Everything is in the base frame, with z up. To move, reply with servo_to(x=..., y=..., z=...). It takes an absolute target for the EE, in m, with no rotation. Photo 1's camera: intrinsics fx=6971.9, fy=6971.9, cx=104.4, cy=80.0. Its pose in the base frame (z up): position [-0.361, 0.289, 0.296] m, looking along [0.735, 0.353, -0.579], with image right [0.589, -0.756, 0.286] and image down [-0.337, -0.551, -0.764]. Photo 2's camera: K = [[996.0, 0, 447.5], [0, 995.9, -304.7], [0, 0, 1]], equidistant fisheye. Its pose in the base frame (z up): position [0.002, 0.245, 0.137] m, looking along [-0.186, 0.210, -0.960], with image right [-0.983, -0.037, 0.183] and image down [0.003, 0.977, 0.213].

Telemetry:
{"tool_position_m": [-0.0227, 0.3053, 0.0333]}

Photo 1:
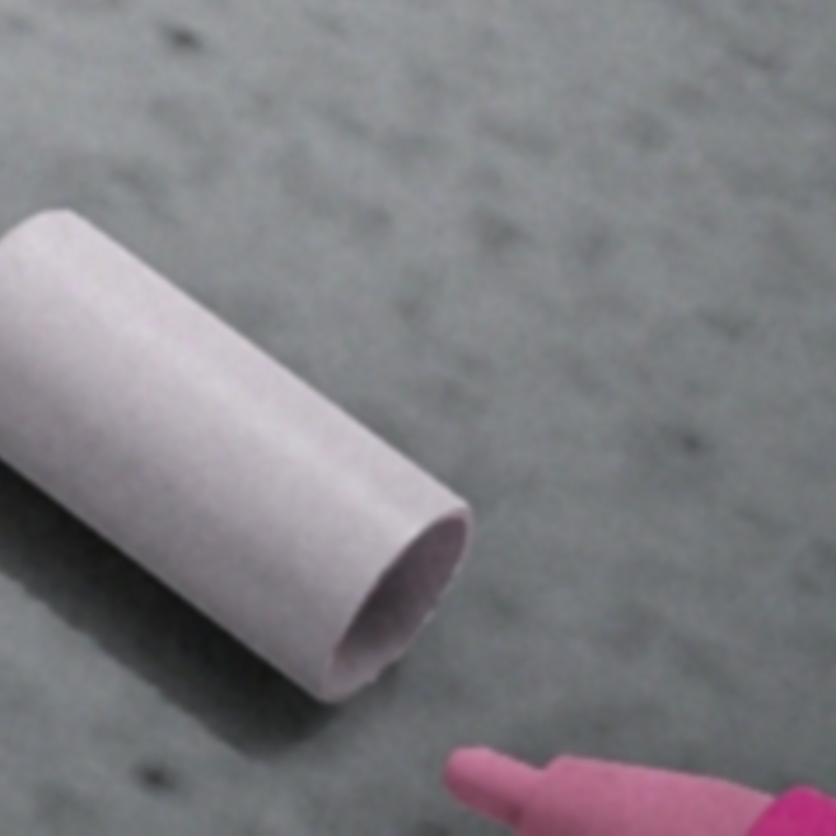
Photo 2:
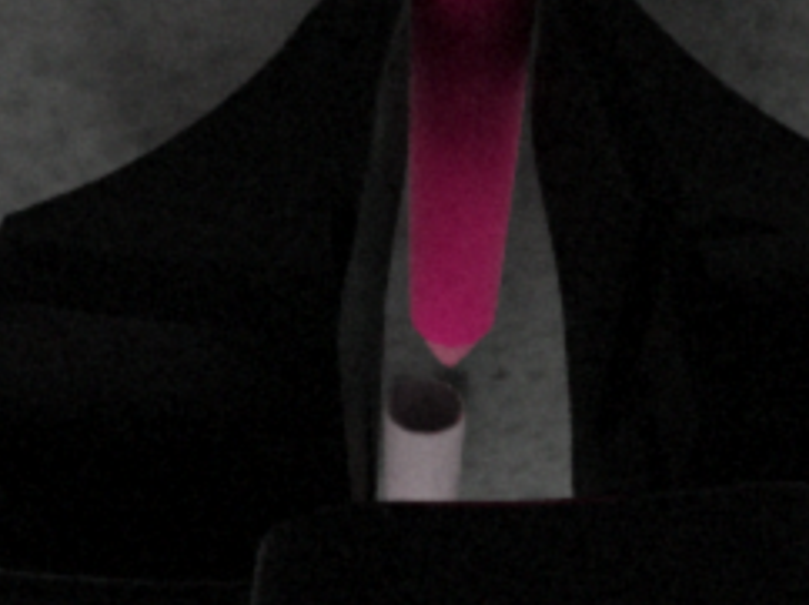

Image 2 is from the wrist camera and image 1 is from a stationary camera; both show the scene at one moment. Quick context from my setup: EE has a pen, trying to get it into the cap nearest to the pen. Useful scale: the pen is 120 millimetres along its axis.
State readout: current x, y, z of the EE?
[-0.0227, 0.3053, 0.0333]
